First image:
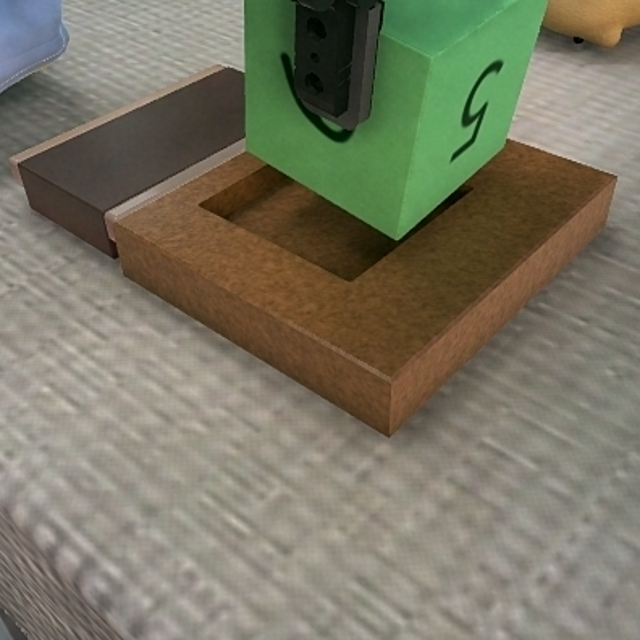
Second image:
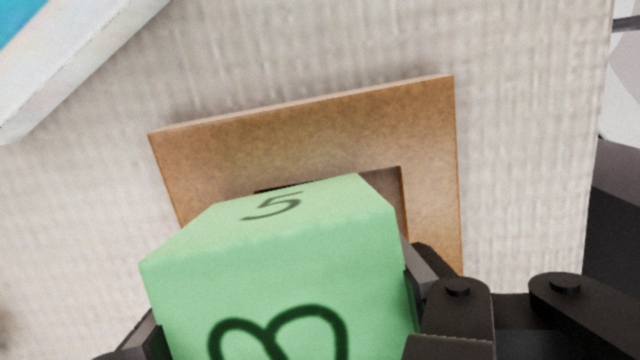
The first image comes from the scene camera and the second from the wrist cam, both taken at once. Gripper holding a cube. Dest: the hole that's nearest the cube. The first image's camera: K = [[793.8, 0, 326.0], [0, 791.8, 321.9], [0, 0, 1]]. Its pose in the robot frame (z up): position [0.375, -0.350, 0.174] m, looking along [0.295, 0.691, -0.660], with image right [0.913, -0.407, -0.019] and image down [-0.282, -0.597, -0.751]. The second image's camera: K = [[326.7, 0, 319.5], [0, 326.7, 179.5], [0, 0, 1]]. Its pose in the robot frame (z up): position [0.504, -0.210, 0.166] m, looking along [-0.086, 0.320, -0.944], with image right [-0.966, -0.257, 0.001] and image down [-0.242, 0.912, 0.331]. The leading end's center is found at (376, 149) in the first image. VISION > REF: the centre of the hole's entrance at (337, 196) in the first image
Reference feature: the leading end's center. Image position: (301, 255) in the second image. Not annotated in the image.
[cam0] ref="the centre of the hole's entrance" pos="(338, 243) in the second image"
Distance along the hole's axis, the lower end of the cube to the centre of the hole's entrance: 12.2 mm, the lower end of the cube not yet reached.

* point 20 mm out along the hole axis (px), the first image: (336, 145)
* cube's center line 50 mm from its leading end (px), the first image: (396, 17)
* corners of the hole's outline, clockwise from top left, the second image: (252, 191), (400, 165), (414, 289), (285, 309)
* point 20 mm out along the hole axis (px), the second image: (340, 266)
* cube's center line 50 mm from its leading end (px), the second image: (297, 317)
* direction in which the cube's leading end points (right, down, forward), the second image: [-0.03, -0.16, 0.99]
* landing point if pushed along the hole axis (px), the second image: (302, 242)
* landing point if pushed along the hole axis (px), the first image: (376, 179)

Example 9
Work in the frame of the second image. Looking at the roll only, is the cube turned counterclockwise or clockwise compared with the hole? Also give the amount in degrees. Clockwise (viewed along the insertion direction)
counterclockwise, 2°

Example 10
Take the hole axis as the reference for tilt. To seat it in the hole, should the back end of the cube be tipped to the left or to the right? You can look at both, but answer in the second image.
left

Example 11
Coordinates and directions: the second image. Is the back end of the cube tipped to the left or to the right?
right

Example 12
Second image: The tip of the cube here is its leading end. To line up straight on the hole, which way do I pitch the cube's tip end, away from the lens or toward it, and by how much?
Toward the lens, 10°
